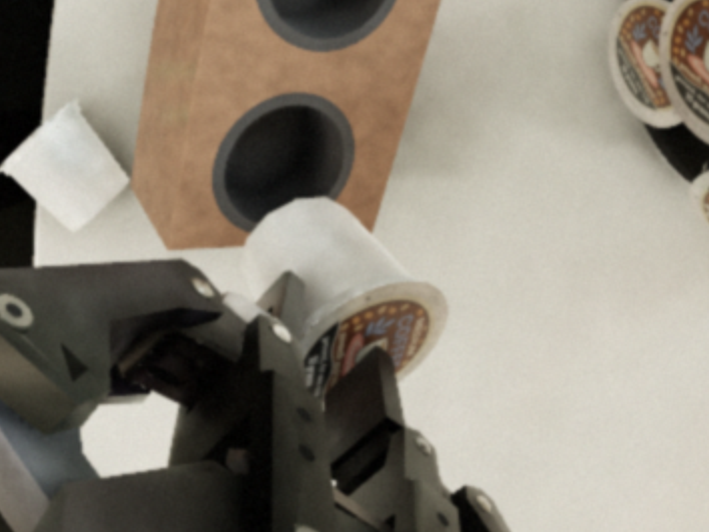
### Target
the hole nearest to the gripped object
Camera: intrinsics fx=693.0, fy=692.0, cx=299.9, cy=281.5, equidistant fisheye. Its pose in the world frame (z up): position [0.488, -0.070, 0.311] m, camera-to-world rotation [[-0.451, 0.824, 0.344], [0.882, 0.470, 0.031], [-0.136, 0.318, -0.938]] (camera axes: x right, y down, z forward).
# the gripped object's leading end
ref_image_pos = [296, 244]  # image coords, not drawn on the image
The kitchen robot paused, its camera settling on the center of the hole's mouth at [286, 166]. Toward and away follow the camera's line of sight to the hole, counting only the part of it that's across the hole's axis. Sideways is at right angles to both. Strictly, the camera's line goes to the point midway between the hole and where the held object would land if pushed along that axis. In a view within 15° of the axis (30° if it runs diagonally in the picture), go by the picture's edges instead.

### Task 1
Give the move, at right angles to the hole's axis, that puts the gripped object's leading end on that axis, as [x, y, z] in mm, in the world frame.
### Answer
[-12.8, 6.2, -5.0]
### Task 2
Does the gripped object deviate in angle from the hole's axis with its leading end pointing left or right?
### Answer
Right
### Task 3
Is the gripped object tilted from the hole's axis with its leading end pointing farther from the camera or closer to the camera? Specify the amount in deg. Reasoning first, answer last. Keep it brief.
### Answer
If it were straight, the gripped object would be seen about 42° from end-on
It's seen about 49° from end-on
Its tail end leans 49 - 42 = 7° farther from the camera, so its leading end points closer to the camera
=> 7 degrees closer
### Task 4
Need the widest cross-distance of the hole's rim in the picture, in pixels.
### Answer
132
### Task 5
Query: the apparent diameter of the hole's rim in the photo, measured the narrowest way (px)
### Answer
105
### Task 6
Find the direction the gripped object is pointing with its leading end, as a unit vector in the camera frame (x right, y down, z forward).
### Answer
[-0.42, -0.66, 0.62]
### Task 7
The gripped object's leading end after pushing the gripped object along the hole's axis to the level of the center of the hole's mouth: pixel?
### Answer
[251, 193]
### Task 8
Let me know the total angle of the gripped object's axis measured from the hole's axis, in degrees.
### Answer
9
